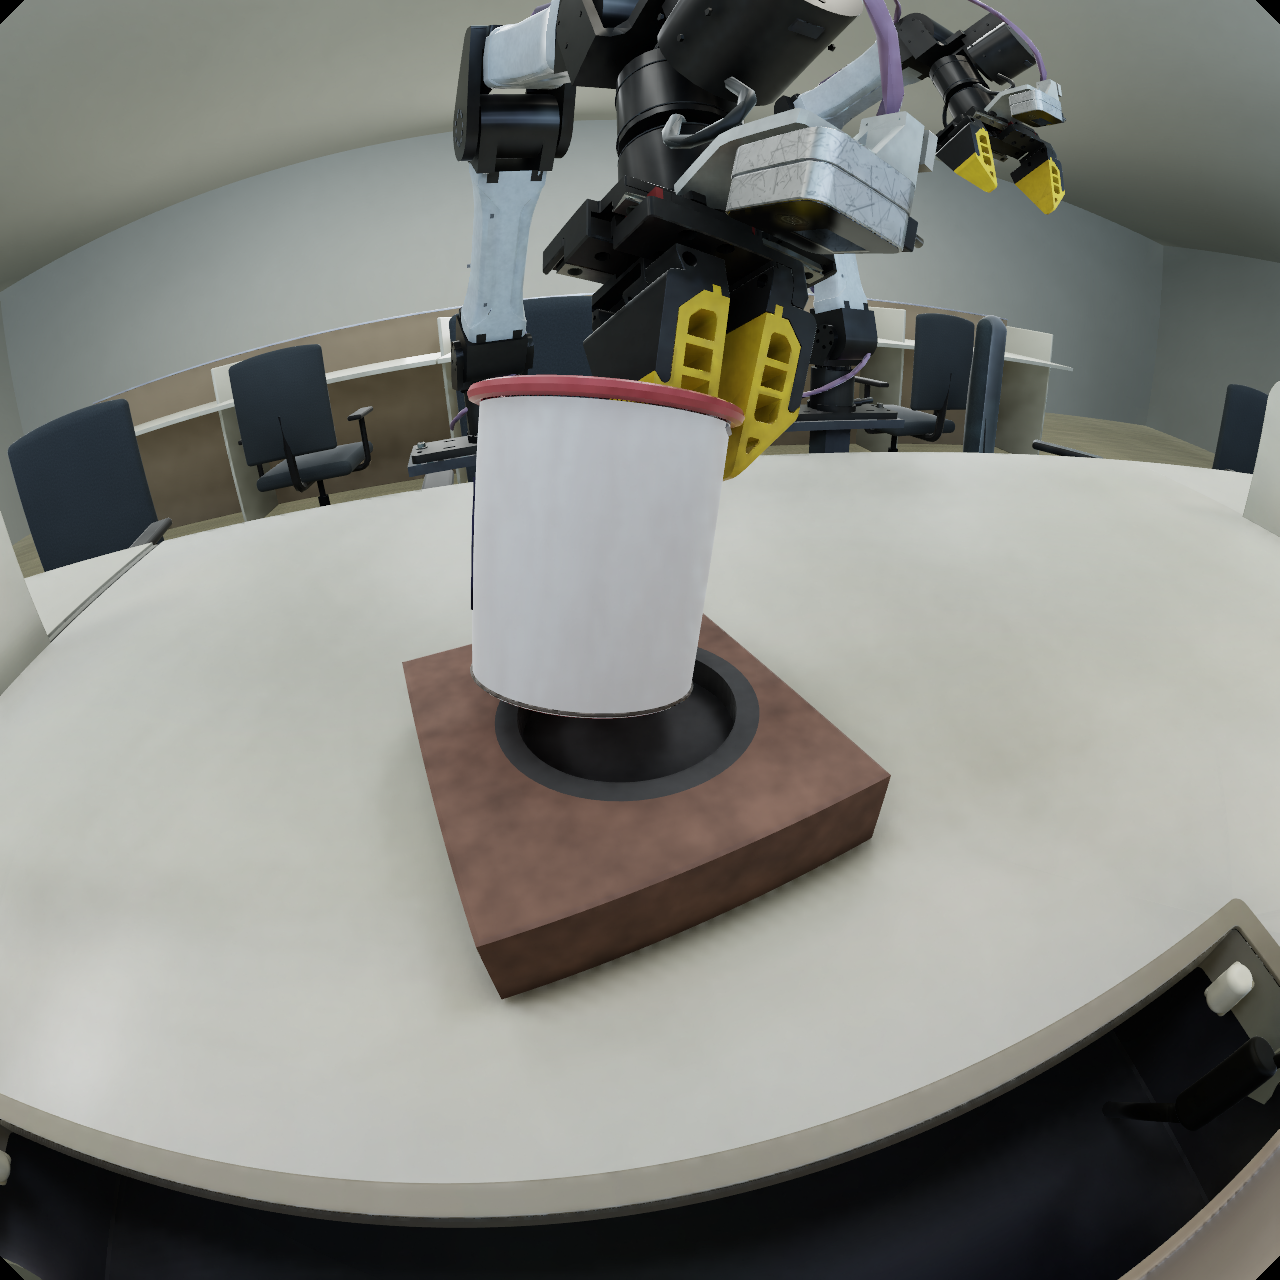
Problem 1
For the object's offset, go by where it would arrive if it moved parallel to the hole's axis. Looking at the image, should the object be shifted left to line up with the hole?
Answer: No
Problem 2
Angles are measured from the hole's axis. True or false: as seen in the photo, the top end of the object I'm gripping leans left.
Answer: False
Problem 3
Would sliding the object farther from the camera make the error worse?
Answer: Yes
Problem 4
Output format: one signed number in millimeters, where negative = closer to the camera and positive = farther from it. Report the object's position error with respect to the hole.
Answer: 3.0
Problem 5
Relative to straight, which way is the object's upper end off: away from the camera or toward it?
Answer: Its upper end is off away from the camera.
